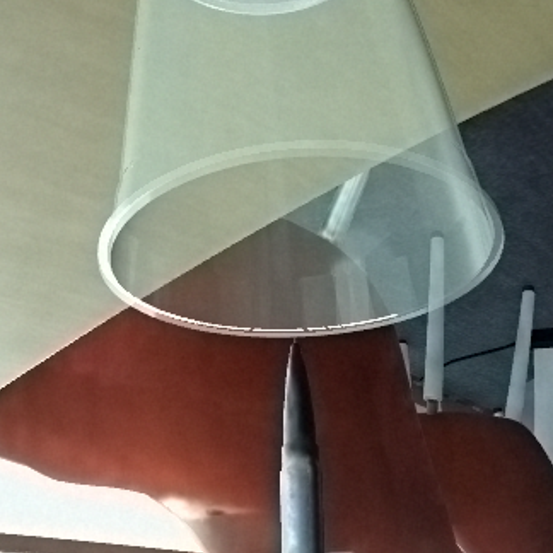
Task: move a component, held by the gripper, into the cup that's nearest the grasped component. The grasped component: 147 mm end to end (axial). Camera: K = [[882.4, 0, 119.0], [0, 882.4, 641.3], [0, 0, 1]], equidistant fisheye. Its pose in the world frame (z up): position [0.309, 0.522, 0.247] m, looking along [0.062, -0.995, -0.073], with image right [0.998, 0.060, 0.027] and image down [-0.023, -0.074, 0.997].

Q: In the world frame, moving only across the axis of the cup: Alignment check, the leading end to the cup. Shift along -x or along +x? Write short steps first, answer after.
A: Move right ≈ 3.7 mm, along [0.96, 0.29, 0.00]
Move farther from the camera ≈ 6.2 mm, along [0.29, -0.96, 0.00]
x: 3.7 × 0.96 + 6.2 × 0.29 = 5.4 mm
So: +x

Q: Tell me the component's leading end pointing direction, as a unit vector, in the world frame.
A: [0.05, -0.03, -1.00]

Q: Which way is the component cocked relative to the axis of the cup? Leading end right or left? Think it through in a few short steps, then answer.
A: Leading end at (295, 338)
30 mm back along its center line: (300, 467)
If it were straight, that would be at (305, 468)
The difference has a component of 5.4 px left
At about 4.73 px/mm, that's 5.4 / 4.73 = 1.1 mm
Its rear end leans asin(1.1 / 30) = 2° that way, so its leading end points right
So: right

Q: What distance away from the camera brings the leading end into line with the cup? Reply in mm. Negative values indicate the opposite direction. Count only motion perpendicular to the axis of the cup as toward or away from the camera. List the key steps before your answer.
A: Leading end at (295, 338), cup at (303, 260)
Gap along the axis ≈ 22.9 mm
Pushed straight in, it lands at (285, 248)
Its miss has a component of 12.6 px closer to the camera
Scale that way ≈ 2.03 px/mm
Offset = 12.6 / 2.03 = 6.2 mm
So: 6.2

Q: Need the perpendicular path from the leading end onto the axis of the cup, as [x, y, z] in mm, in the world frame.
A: [5.3, -4.9, 0.0]

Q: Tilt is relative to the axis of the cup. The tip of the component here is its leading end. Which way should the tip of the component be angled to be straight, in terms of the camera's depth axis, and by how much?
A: Toward the camera, 2°

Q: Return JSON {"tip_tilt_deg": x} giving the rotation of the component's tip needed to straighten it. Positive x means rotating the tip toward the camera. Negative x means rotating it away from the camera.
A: {"tip_tilt_deg": 2}

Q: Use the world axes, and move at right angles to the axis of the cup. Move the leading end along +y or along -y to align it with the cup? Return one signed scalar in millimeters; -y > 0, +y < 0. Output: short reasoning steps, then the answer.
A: Move right ≈ 3.7 mm, along [0.96, 0.29, 0.00]
Move farther from the camera ≈ 6.2 mm, along [0.29, -0.96, 0.00]
y: 3.7 × 0.29 + 6.2 × -0.96 = -4.9 mm
So: 4.9
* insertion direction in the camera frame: [-0.03, -1.00, 0.07]
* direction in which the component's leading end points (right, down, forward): [0.02, -0.99, 0.10]
